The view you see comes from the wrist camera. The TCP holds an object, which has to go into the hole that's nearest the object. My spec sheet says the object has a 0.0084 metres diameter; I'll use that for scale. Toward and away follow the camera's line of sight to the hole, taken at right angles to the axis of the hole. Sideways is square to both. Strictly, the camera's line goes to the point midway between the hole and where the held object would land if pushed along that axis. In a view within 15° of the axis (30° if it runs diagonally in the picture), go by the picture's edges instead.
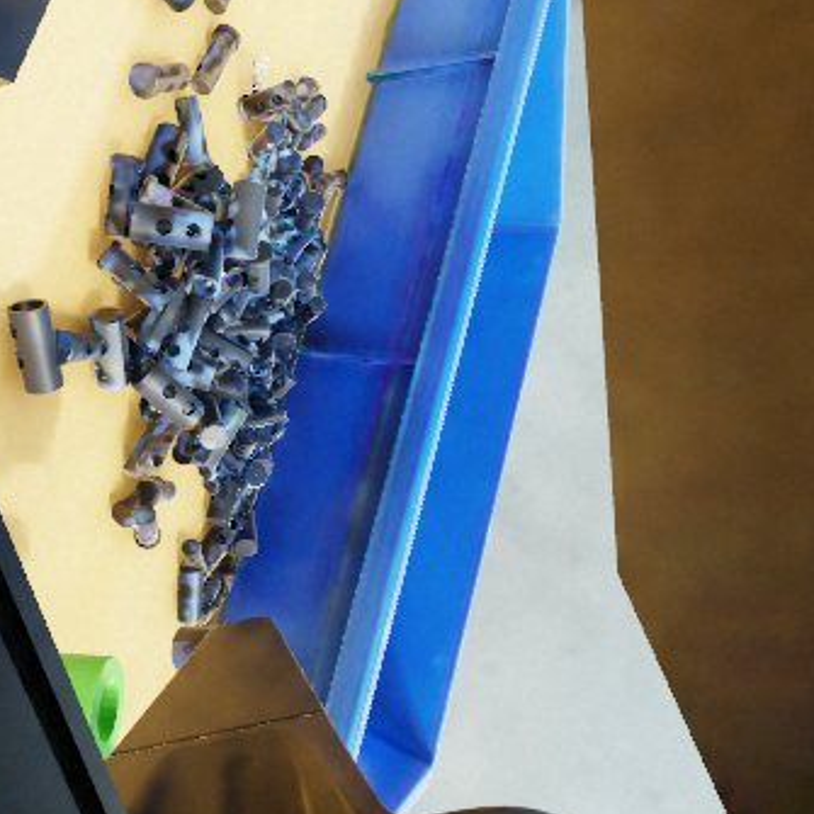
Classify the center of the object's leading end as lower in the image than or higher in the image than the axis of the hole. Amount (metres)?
0.0115 m higher
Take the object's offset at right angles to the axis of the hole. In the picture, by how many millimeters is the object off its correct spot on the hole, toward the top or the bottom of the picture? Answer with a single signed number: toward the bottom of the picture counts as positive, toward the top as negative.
-11.5 mm
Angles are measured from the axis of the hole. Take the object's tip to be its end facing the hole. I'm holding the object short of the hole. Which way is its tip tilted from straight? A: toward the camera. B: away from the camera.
B
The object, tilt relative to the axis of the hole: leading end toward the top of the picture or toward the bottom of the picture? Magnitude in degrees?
1 degree up
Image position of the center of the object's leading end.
(181, 648)
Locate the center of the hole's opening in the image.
(108, 710)
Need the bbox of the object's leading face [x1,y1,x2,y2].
[170, 624, 191, 673]
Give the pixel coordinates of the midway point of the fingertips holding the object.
(244, 651)
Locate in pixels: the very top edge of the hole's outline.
(112, 678)
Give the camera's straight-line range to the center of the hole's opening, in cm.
14.1 cm
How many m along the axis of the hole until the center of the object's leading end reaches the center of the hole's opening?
0.0142 m
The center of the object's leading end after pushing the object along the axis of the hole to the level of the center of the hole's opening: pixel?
(109, 644)
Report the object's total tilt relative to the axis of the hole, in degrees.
14
